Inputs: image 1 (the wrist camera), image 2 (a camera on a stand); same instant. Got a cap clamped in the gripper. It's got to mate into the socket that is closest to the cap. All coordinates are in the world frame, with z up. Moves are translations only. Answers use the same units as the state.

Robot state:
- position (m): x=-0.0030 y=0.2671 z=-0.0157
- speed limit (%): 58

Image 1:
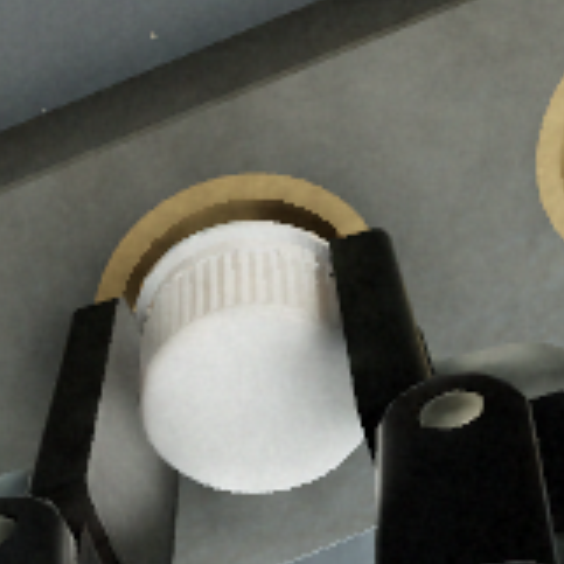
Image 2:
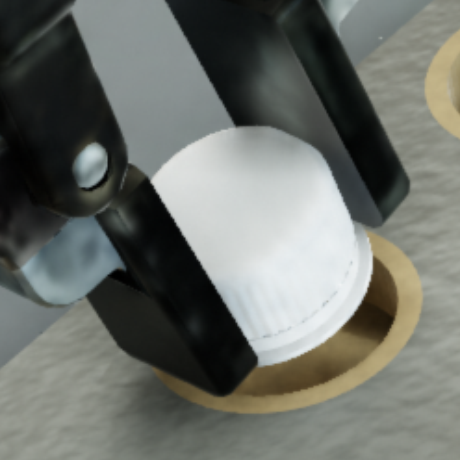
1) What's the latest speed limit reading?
58%
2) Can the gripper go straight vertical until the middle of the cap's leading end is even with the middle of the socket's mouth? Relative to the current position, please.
x=0.0000 y=0.0000 z=-0.0045
